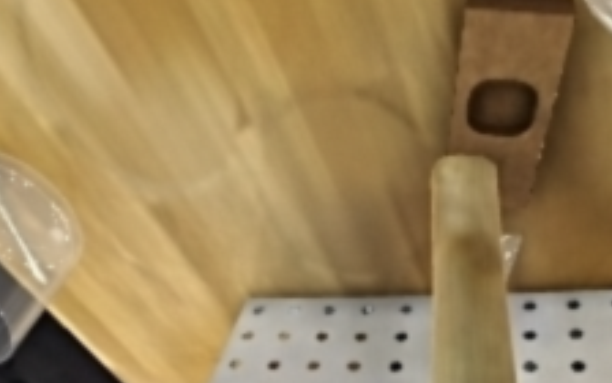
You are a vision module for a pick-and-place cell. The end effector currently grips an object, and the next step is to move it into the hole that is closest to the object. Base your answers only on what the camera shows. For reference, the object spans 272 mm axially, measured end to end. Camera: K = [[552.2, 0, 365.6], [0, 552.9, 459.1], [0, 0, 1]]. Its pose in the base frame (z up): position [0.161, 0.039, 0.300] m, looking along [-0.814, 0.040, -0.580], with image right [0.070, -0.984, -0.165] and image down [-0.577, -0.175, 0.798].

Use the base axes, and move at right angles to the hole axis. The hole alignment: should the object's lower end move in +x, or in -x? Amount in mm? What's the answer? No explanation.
+x, 15 mm
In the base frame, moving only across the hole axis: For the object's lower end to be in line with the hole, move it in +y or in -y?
-y
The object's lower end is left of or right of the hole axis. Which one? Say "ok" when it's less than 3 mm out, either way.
Left
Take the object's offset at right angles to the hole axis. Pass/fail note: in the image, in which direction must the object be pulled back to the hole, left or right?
Right
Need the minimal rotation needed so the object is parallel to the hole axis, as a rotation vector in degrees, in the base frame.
[-7, 8, 0]
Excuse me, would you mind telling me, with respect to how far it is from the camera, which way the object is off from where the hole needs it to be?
Too far from the camera
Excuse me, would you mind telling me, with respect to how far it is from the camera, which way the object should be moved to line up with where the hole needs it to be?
Nearer the camera
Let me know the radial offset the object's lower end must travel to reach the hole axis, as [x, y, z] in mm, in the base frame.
[15.0, -11.8, 0.0]
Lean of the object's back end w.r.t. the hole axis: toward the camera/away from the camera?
Away
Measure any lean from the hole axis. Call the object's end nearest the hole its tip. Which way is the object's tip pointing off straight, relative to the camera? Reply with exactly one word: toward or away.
toward
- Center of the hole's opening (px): [501, 108]
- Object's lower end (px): [463, 175]
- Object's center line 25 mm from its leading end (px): [464, 215]
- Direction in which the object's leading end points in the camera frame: [0.05, -0.89, 0.46]
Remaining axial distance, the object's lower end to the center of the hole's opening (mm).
Can't tell exactly from this far: roughly 16 to 46 mm. A closer look would settle it.
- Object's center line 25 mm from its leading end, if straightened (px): [459, 206]
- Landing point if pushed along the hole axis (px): [467, 140]
